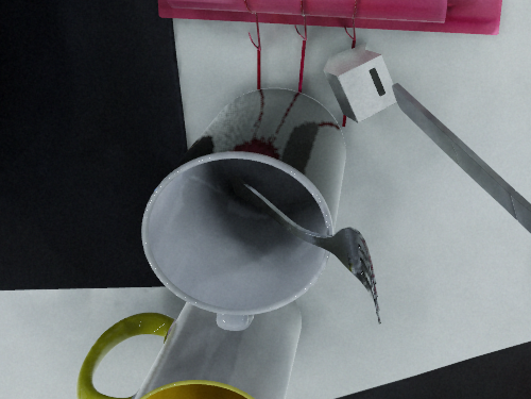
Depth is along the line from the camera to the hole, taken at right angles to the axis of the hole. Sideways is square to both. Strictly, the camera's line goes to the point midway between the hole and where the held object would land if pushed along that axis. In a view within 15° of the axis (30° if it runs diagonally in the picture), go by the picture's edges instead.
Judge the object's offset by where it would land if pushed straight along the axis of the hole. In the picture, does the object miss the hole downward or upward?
It misses downward in the picture.
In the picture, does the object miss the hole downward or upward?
It misses downward in the picture.
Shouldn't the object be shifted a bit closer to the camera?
No
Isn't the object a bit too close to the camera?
Yes
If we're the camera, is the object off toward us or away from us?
toward us
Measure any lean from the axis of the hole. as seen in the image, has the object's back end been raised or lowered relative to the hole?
it's been lowered.
